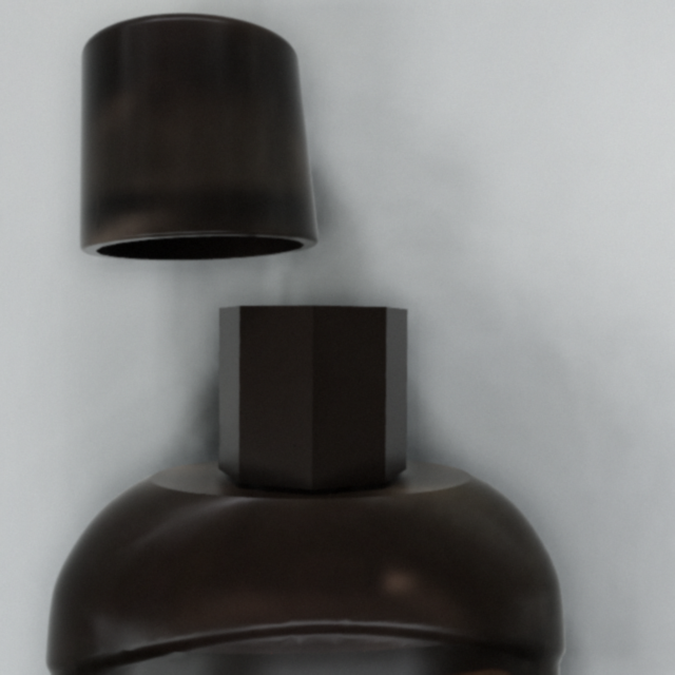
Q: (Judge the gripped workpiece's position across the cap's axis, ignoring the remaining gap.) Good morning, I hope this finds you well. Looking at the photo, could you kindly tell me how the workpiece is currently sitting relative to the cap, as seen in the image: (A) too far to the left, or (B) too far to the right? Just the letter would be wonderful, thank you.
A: B
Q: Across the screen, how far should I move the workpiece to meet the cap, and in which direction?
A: 14.8 mm to the left
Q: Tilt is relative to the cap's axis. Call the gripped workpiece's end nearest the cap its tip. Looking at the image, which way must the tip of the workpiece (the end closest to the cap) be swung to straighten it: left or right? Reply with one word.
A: left
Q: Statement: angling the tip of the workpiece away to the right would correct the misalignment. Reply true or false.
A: false
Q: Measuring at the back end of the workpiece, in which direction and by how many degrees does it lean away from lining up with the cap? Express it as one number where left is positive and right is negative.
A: +3.3°
